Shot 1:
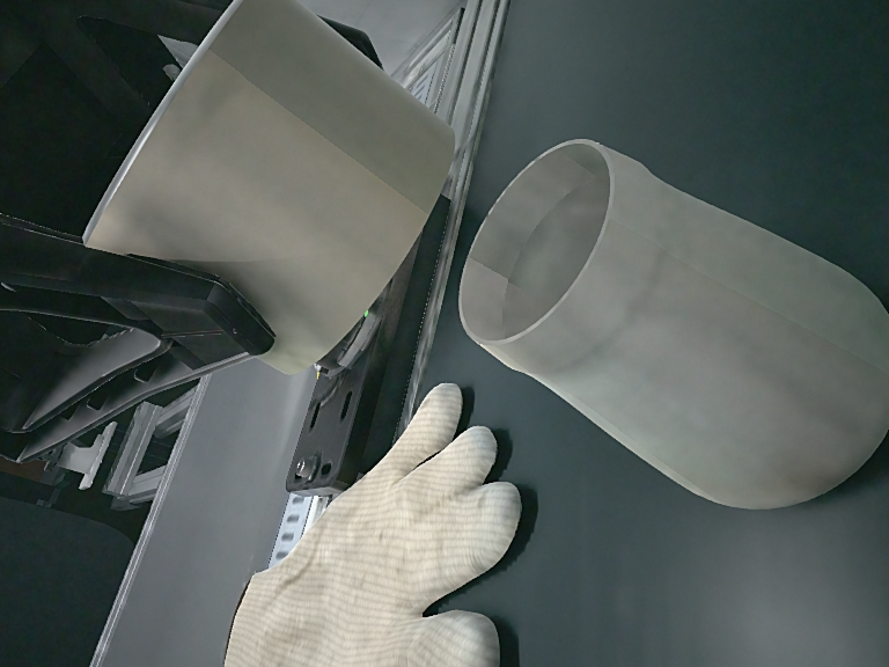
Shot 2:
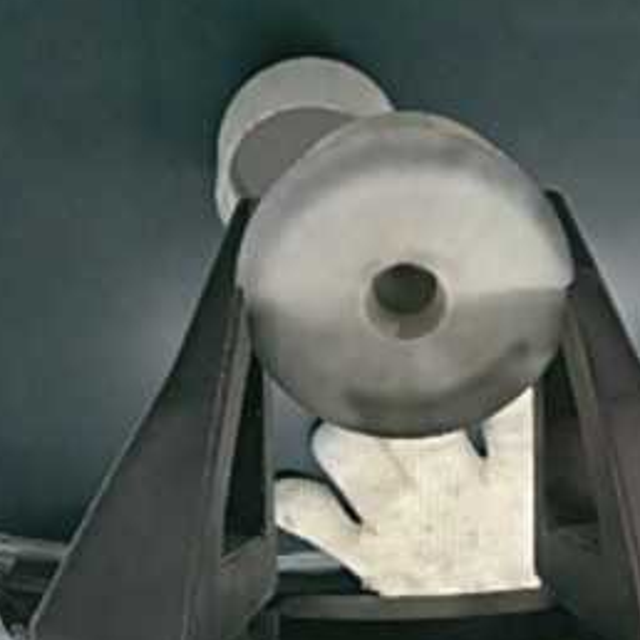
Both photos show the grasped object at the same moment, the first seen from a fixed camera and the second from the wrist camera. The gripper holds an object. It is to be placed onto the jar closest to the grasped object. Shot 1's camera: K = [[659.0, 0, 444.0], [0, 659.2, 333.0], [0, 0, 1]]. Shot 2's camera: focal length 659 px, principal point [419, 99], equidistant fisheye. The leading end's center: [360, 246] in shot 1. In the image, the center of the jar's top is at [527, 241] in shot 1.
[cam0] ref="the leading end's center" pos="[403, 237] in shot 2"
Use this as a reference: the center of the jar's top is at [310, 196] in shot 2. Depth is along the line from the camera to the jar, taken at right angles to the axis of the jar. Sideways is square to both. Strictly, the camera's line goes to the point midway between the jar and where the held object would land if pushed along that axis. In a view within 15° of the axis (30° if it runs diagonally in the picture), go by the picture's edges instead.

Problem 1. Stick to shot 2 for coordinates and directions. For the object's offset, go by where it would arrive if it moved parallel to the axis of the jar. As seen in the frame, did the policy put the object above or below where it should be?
Below
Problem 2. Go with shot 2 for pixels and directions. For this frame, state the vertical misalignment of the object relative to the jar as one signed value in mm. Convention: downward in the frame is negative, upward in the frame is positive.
-1.5 mm
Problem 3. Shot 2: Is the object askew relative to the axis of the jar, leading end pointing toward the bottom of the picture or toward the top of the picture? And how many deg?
1 deg down
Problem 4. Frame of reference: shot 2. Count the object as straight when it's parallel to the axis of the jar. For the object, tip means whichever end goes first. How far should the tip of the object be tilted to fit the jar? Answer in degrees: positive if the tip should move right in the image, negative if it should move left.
-7°
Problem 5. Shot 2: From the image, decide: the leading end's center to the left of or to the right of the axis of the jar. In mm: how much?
18.3 mm right
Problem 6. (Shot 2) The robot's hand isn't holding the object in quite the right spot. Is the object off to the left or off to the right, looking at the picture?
It's off to the right.
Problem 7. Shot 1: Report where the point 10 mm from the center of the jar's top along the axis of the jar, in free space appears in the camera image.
[489, 217]
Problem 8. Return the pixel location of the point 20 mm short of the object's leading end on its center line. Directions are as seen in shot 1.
[257, 176]
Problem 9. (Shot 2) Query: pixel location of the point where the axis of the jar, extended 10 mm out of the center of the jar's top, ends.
[310, 205]
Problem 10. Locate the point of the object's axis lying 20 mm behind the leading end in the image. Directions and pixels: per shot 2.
[404, 268]
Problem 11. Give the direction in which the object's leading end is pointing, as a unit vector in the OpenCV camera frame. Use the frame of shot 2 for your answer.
[-0.03, -0.06, 1.00]
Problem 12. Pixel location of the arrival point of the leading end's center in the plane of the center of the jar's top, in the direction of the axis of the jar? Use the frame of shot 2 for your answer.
[385, 200]
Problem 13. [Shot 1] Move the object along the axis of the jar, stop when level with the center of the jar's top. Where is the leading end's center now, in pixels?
[507, 323]
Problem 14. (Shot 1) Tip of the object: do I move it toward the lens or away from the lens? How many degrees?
Away from the lens, 4°
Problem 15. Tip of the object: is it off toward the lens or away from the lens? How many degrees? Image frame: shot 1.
Toward the lens, 4°
